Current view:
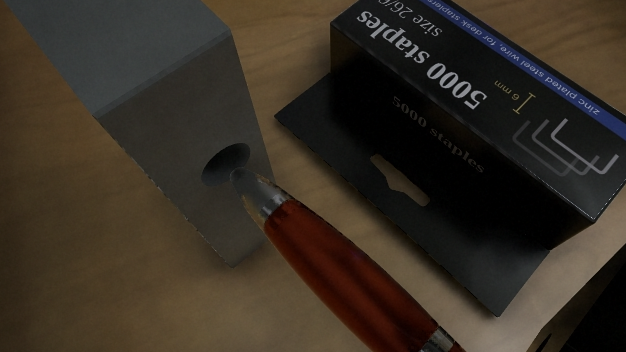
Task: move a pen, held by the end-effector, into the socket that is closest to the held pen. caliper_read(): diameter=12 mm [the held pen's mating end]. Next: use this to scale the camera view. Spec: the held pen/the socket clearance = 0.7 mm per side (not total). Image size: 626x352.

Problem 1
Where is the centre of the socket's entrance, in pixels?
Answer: [226, 165]
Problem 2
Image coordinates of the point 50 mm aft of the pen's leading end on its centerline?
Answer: [407, 337]
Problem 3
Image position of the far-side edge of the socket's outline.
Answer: [235, 175]
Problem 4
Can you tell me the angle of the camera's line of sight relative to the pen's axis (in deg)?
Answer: 61°
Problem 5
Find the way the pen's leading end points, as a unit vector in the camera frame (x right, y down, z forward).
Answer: [-0.72, -0.61, 0.34]
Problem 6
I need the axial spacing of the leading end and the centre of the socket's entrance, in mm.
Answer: 2.7 mm
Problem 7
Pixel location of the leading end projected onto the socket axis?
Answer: [233, 173]
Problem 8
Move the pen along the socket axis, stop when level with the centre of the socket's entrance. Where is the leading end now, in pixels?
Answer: [228, 164]
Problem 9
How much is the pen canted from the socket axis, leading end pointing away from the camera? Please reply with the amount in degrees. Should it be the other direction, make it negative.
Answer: 2
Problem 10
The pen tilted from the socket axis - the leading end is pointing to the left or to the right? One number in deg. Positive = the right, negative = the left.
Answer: -4
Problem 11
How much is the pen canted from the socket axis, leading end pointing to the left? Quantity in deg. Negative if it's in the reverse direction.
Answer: 4
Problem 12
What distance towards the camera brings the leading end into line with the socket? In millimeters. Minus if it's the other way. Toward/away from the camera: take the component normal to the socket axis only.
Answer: 0.4
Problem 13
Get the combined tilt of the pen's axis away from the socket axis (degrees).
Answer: 5°
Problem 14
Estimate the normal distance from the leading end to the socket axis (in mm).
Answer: 0.5 mm
